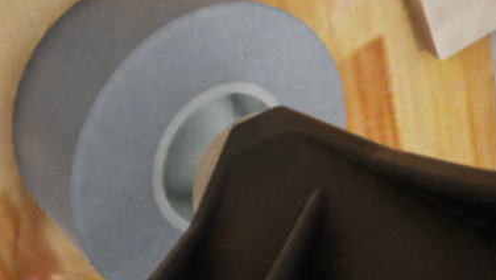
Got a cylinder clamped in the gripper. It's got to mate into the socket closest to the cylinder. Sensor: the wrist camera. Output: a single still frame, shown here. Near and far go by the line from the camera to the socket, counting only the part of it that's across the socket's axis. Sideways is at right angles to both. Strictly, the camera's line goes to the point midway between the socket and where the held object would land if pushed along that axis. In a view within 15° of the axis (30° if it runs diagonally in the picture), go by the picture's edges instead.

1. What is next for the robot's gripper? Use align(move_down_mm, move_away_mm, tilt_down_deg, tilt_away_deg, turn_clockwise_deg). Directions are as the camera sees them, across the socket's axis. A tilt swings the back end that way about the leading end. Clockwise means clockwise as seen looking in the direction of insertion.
align(0.0, 6.3, 1, 9, 0)
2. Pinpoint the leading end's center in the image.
(261, 184)
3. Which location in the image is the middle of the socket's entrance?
(224, 160)
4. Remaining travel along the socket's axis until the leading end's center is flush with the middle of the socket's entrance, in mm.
21.0 mm
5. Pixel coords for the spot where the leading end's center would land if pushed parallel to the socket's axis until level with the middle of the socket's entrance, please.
(207, 148)
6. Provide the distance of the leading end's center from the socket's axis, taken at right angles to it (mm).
6.3
